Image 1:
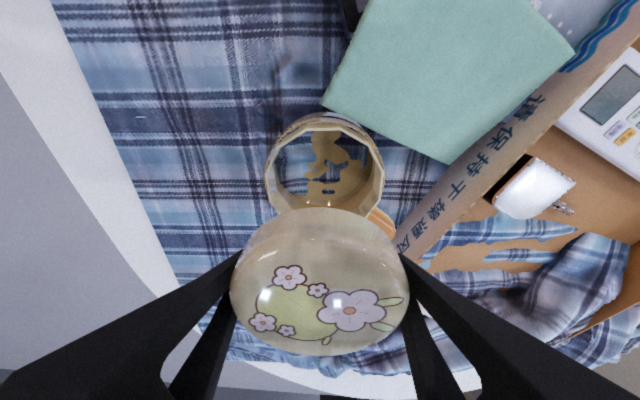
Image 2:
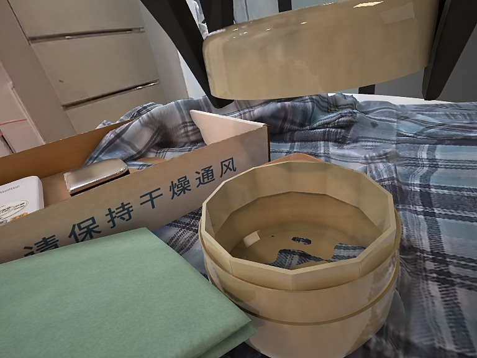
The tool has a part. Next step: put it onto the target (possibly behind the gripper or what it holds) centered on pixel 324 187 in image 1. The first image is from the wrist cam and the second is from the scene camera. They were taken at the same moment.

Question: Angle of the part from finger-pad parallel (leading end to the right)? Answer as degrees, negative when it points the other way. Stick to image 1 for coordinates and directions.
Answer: 0
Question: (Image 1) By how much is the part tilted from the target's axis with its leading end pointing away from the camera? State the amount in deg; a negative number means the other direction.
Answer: +1
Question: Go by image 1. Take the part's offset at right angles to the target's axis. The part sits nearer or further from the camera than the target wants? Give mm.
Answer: Further, 27 mm.
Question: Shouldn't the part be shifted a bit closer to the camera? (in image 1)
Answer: Yes
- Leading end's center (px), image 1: [319, 274]
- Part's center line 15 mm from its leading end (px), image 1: [318, 302]
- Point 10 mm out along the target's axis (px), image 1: [324, 195]
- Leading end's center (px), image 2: [307, 74]
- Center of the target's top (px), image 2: [289, 199]
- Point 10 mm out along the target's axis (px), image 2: [287, 175]
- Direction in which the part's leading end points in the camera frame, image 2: [0.17, 0.87, 0.47]
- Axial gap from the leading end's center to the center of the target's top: 40 mm
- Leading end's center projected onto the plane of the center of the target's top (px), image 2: [310, 167]
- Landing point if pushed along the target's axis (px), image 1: [321, 226]
